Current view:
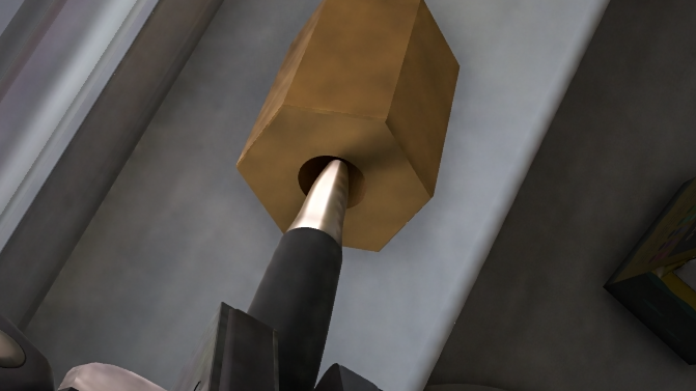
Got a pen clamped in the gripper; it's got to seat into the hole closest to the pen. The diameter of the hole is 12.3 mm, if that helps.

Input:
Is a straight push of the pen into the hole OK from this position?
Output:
No. Tilt the pen's tail end 7° away from the camera, pivoting on its leading end. Move the pen 4.9 mm away from the camera. Then slide it straight in.
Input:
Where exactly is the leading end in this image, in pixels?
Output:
(337, 167)
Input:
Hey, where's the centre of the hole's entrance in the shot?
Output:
(332, 183)
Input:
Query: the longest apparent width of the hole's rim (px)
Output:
71 px
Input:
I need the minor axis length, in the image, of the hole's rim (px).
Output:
52 px
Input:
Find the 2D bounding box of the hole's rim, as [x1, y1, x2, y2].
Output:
[298, 155, 367, 209]
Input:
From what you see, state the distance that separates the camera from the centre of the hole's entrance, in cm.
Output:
17.7 cm
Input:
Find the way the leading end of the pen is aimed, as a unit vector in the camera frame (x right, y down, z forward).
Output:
[0.18, -0.50, 0.85]
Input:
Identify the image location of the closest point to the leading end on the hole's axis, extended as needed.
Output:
(330, 187)
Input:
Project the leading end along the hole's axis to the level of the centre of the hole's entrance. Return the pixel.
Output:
(339, 163)
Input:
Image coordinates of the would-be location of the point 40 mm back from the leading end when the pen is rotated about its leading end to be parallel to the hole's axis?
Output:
(278, 349)
